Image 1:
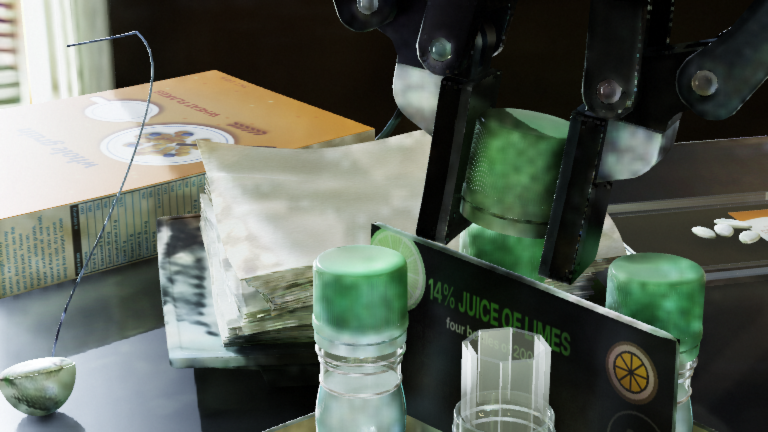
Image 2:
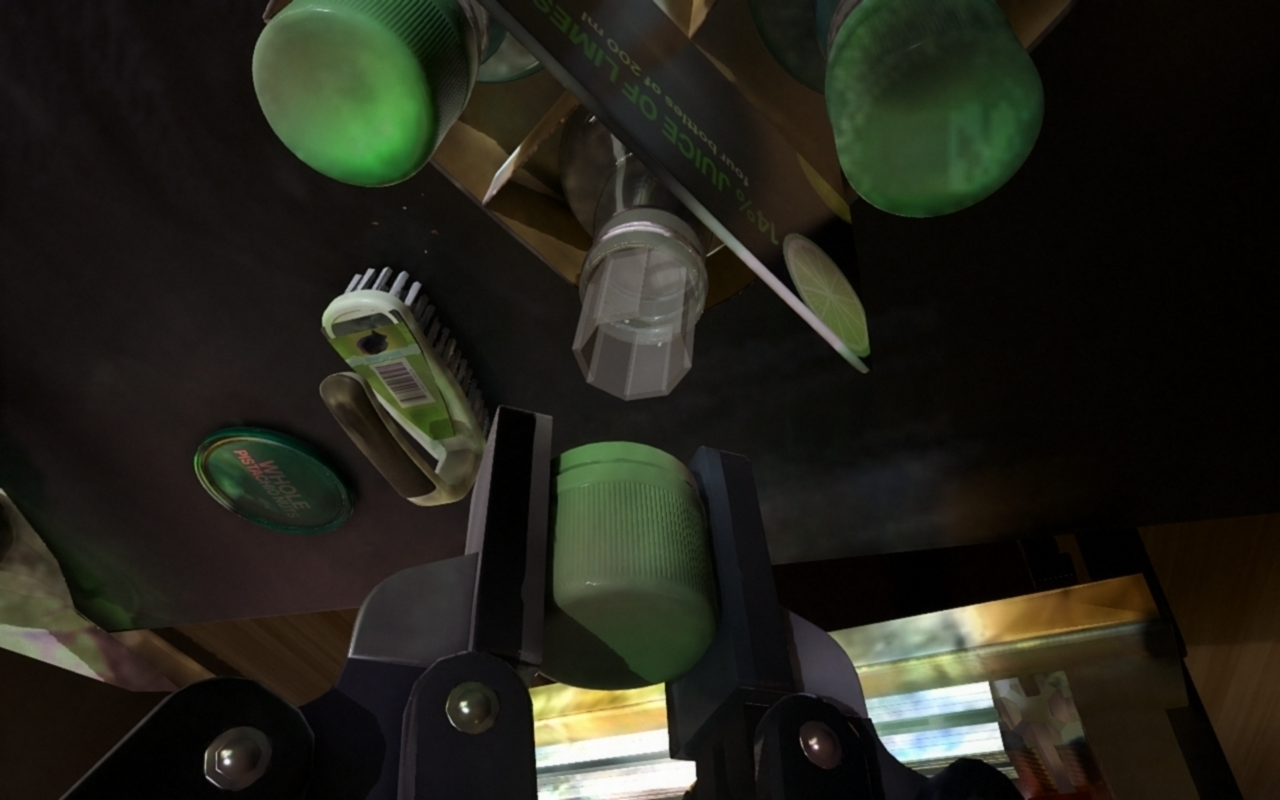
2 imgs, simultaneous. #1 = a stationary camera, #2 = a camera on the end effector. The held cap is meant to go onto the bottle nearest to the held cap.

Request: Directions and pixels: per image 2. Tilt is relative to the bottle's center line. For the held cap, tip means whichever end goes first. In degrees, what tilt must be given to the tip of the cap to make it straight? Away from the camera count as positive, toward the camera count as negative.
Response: -2.8°

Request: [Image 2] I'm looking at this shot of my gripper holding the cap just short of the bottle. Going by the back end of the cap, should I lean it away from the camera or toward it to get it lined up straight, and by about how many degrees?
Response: Away from the camera, 2.8°

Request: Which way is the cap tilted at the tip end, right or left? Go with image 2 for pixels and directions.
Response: Left

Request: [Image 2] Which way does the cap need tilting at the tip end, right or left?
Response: Right

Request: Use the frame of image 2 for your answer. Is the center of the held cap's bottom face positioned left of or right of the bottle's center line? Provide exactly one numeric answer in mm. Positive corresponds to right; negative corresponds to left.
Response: 0.6
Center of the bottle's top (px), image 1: (506, 345)
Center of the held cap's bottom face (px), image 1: (513, 219)
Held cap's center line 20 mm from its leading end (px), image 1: (530, 134)
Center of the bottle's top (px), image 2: (631, 358)
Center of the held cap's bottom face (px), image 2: (612, 501)
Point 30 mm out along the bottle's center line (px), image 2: (609, 493)
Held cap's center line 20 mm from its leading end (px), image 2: (618, 624)
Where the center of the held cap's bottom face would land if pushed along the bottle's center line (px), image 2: (634, 358)
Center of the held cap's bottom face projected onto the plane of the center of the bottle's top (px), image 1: (508, 345)
